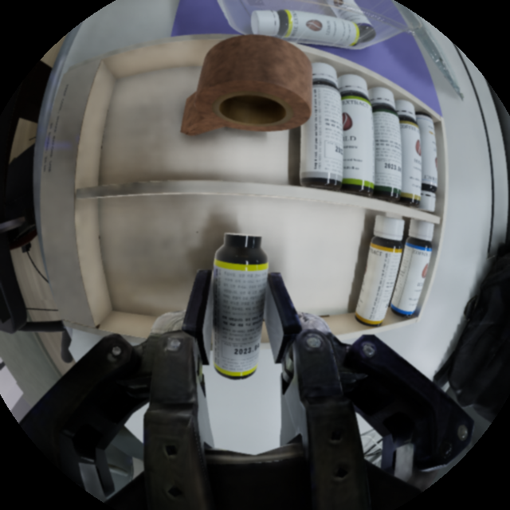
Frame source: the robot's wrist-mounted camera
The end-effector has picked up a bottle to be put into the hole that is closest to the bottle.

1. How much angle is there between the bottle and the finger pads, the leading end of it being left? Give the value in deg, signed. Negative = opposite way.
-2

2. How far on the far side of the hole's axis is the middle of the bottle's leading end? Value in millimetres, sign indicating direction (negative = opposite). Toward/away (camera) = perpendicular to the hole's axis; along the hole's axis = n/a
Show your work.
Leading end at [243, 234], hole at [252, 111]
Gap along the axis ≈ 51.1 mm
Pushed straight in, it lands at [254, 120]
Its miss has a component of 8.9 px away from the camera
Scale that way ≈ 0.97 px/mm
Offset = 8.9 / 0.97 = 9.2 mm
Answer: +9.2

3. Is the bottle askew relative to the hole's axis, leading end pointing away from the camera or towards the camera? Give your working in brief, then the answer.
If it were straight, the bottle would be seen about 98° from end-on
It's seen about 92° from end-on
Its tail end leans 98 - 92 = 6° towards the camera, so its leading end points away from the camera
Answer: away

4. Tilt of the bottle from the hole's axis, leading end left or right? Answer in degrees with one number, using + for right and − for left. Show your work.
Leading end at [243, 234]
50 mm back along its center line: [236, 337]
If it were straight, that would be at [235, 331]
The difference has a component of 1.0 px right
At about 1.99 px/mm, that's 1.0 / 1.99 = 0.5 mm
Its tail end leans asin(0.5 / 50) = 1° that way, so its leading end points left
Answer: -1
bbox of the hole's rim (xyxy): [219, 95, 286, 124]
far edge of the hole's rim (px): [251, 123]
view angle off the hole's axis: 63°
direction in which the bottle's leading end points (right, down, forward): [0.08, -0.99, -0.14]
